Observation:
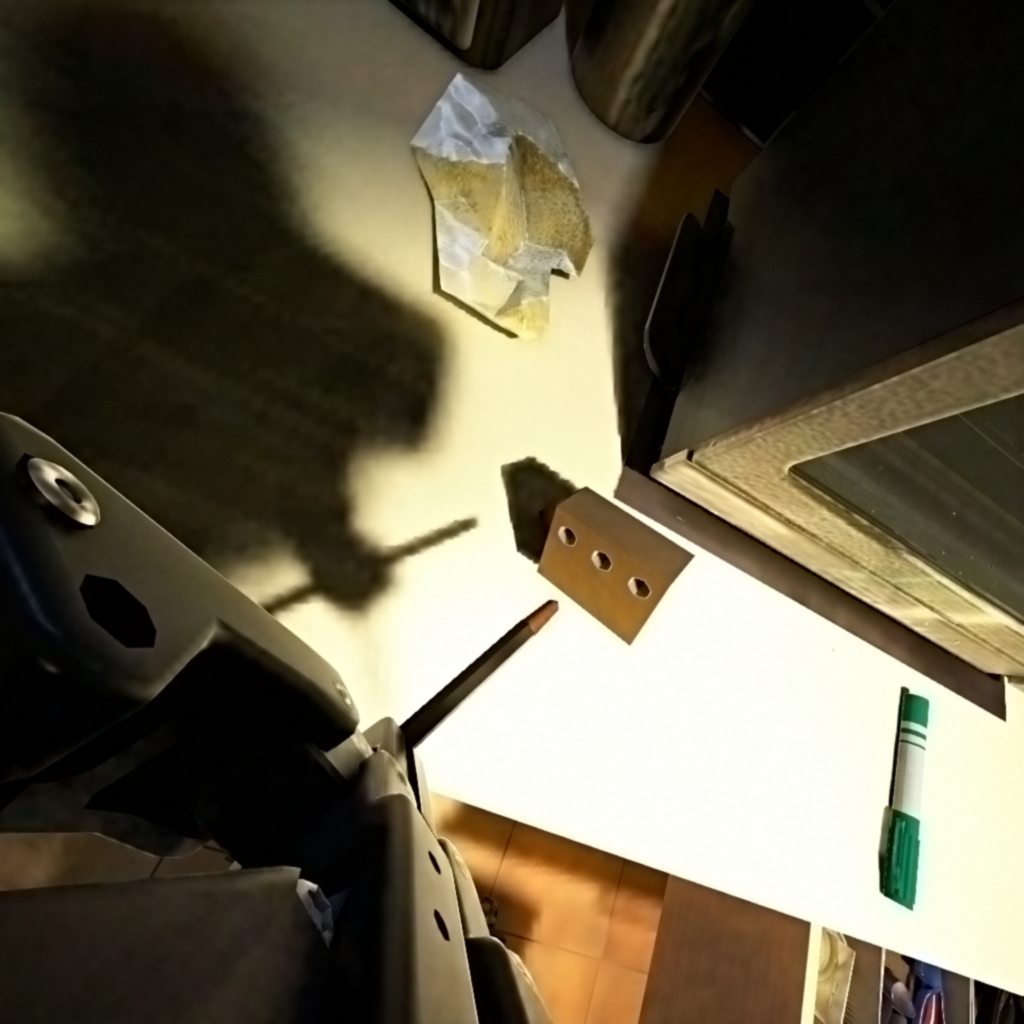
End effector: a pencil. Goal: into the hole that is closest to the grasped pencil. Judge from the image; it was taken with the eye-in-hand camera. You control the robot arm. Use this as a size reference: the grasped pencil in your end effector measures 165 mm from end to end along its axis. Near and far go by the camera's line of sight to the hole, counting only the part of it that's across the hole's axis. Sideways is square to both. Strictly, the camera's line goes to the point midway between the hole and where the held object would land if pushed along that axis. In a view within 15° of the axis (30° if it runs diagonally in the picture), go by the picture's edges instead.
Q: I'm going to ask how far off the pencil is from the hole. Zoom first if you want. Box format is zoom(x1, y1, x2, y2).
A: zoom(470, 510, 640, 680)
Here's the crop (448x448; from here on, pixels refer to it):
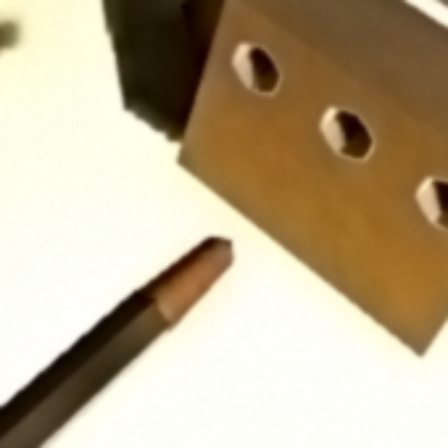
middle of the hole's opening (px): (346, 134)
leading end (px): (232, 239)
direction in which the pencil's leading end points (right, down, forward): [0.68, -0.42, 0.60]
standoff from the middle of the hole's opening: 34.6 mm
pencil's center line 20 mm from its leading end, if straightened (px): (141, 322)
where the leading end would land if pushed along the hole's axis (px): (360, 123)
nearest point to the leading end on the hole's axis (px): (219, 249)

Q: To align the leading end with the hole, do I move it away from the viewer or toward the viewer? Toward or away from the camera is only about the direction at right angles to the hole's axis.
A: away

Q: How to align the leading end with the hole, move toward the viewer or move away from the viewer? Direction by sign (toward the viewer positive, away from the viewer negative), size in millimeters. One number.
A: -4.1
